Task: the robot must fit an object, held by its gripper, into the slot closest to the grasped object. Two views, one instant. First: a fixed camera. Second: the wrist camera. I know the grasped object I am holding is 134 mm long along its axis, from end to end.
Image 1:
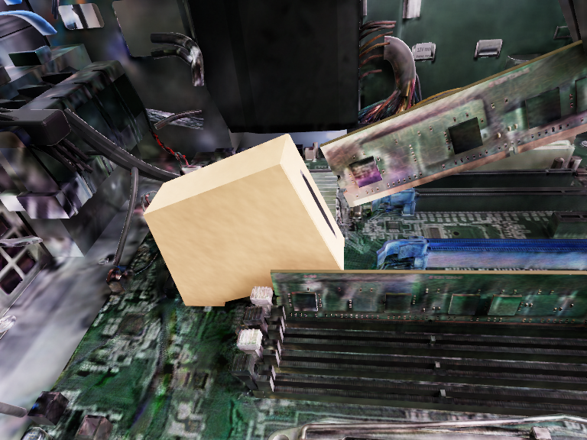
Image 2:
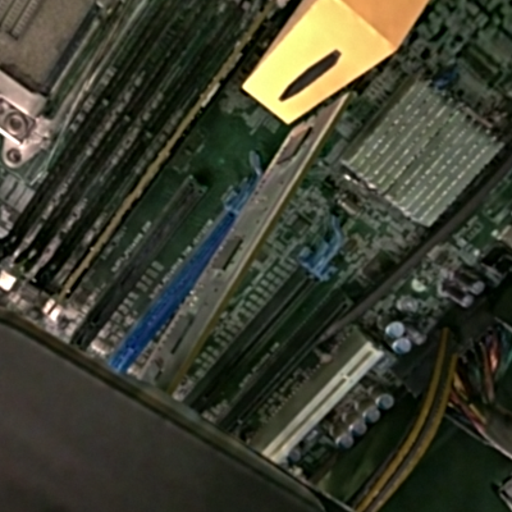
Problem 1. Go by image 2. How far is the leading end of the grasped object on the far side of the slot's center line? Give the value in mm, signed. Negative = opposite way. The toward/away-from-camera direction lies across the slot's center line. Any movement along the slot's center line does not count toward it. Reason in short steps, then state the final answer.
Image 2: leading end at (320, 113), slot at (305, 79)
Image 1: leading end at (335, 178), slot at (319, 206)
Let g be the gap along the axis, d the offset away from image 2's camera, and s the offset to the right in image 2
s ≈ 8.8 mm
In image 2 it looks 5.1 mm out along the axis: 0.84 g + 0.55 d - 0.02 s = 5.1
In image 1 it looks -8.7 mm across the axis (down is positive): 0.68 d - 0.73 s = -8.7
Solving: g = 8.5 mm, d = -3.3 mm
=> -3.3
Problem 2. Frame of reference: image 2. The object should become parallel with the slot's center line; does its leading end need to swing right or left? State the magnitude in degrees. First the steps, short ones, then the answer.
Leading end at (320, 113)
50 mm back along its center line: (226, 264)
If it were straight, that would be at (221, 261)
The difference has a component of 5.5 px right
At about 3.84 px/mm, that's 5.5 / 3.84 = 1.4 mm
Its back end leans asin(1.4 / 50) = 2° that way, so its leading end points left
=> 2° right
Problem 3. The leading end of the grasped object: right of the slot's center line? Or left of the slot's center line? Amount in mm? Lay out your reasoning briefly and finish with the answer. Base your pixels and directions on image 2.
Leading end at (320, 113), slot at (305, 79)
Gap along the axis ≈ 8.5 mm
Pushed straight in, it lands at (335, 90)
Its miss has a component of 31.0 px right
Scale that way ≈ 3.51 px/mm
Offset = 31.0 / 3.51 = 8.8 mm
=> 8.8 mm right
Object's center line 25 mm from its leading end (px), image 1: (399, 155)
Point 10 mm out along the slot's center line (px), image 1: (344, 198)
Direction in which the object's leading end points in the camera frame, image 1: [-0.89, 0.30, 0.34]
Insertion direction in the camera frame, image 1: [-0.89, 0.27, 0.36]
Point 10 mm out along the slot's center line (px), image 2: (287, 106)
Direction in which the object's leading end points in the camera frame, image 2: [0.53, -0.83, 0.15]
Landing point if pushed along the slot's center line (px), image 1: (315, 184)
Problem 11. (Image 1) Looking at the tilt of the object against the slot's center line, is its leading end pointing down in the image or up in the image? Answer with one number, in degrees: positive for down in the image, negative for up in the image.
1
